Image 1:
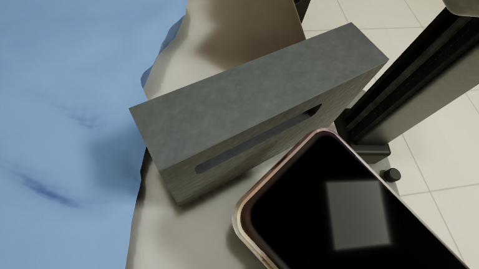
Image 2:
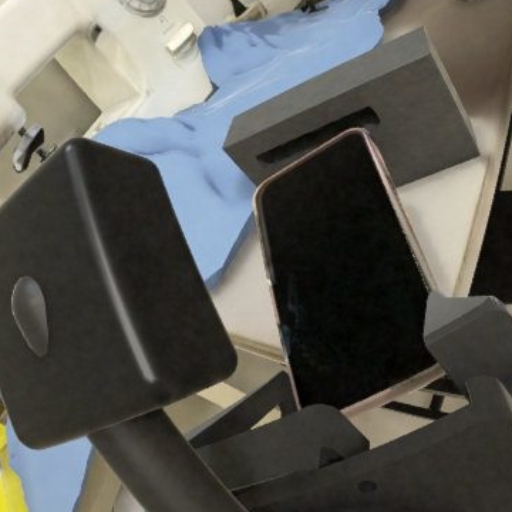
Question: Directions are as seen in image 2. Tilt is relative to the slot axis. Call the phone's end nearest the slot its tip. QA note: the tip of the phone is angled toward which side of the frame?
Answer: Left

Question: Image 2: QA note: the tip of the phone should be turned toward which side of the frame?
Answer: Right

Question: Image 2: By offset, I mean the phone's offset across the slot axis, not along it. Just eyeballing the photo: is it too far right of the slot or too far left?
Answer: It's too far left.

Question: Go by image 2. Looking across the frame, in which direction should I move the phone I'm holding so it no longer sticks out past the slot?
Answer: To the right.

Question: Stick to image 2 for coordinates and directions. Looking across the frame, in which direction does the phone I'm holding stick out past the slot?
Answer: To the left.

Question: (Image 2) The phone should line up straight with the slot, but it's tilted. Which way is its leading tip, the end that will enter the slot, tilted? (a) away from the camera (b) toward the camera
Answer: a
